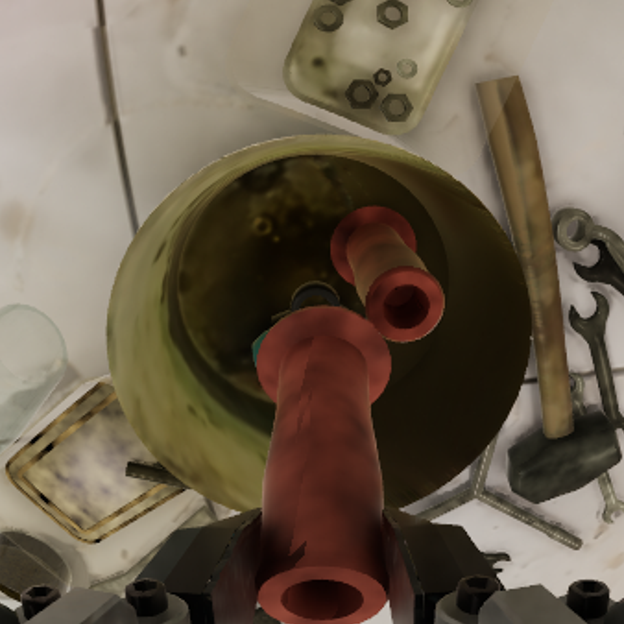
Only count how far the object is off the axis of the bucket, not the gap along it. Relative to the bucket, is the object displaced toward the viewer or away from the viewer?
Toward the viewer
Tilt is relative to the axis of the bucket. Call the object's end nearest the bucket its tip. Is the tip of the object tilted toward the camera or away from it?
toward
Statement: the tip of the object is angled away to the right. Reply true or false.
true
